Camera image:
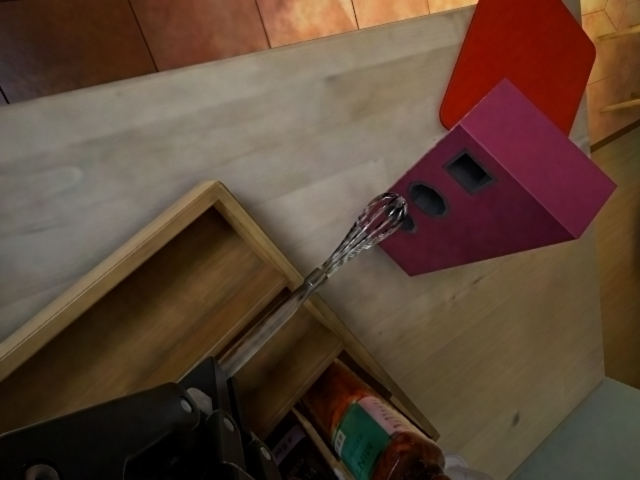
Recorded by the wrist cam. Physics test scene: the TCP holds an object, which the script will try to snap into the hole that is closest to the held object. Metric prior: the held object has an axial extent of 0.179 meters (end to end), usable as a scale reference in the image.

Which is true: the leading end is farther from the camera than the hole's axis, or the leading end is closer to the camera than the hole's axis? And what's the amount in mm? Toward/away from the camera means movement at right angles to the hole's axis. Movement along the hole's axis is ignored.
closer, 8 mm
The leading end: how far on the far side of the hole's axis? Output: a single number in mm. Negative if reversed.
-8
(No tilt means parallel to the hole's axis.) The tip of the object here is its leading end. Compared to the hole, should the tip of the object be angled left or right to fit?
Left.
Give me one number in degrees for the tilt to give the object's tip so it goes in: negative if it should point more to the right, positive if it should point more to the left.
+2°
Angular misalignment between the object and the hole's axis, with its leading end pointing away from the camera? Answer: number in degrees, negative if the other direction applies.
-1
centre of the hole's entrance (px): [427, 200]
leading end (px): [401, 198]
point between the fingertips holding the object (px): [205, 382]
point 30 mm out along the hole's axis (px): [391, 238]
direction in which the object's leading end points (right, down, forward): [0.71, -0.66, 0.24]
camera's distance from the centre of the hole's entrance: 19.2 cm
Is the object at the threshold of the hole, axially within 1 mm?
no
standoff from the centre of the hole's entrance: 14 mm
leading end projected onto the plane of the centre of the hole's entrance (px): [418, 181]
